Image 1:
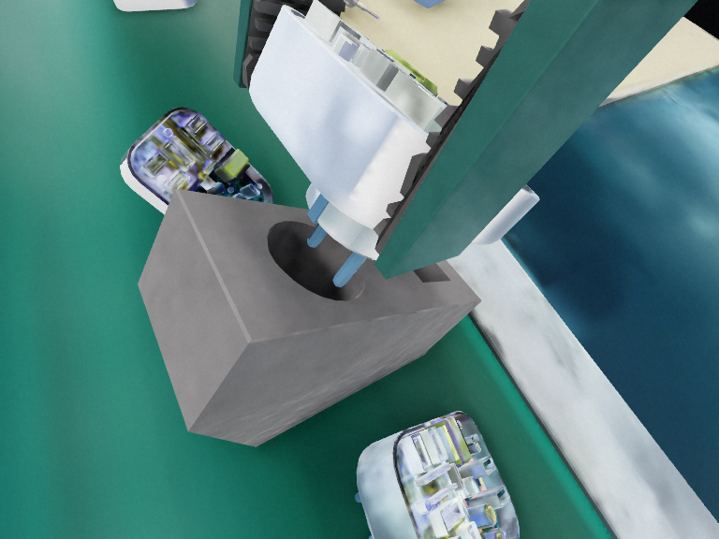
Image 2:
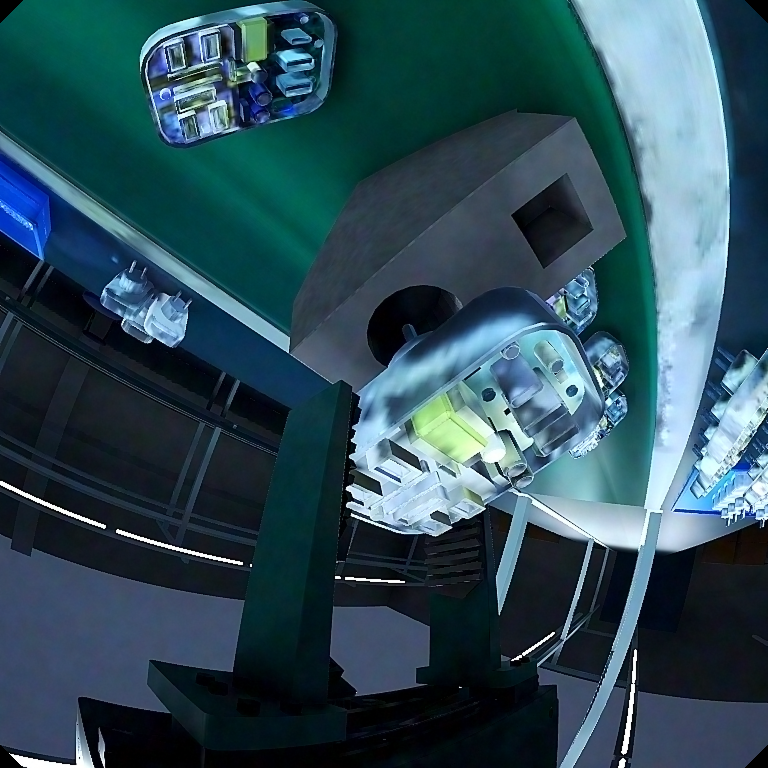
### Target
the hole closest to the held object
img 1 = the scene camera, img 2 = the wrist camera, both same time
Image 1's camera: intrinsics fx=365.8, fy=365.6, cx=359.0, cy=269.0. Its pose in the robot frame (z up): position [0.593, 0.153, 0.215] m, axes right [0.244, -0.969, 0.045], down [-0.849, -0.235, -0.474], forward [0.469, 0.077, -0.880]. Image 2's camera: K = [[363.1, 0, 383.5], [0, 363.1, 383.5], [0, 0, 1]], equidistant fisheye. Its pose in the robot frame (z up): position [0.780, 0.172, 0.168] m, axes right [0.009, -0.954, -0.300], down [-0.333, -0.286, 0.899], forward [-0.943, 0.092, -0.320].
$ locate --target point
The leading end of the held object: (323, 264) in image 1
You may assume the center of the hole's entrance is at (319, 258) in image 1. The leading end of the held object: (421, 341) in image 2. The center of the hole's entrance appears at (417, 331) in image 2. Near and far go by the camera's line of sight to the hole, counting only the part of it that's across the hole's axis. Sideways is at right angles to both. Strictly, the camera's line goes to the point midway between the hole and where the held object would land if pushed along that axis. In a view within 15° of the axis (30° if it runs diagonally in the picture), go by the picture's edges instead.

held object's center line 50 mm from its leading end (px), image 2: (463, 435)
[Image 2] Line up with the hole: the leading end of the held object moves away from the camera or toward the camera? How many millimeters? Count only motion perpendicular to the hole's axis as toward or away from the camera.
toward, 4.3 mm
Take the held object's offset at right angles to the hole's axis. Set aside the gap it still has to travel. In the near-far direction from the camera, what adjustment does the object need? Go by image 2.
Move it nearer the camera.
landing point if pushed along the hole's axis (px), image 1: (321, 266)
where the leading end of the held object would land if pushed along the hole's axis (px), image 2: (421, 339)
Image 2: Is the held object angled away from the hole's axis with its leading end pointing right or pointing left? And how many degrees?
left, 0.5°
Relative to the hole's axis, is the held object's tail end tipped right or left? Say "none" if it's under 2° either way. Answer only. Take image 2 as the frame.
none
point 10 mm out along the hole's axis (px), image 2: (424, 345)
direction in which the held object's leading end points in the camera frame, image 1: [-0.56, 0.68, 0.47]
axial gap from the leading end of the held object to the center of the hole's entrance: 1.1 mm
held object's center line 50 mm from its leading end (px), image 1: (412, 143)
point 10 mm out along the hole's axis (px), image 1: (333, 238)
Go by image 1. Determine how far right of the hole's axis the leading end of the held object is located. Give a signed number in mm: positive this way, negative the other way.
+2.4
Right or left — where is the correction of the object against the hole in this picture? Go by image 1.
Left
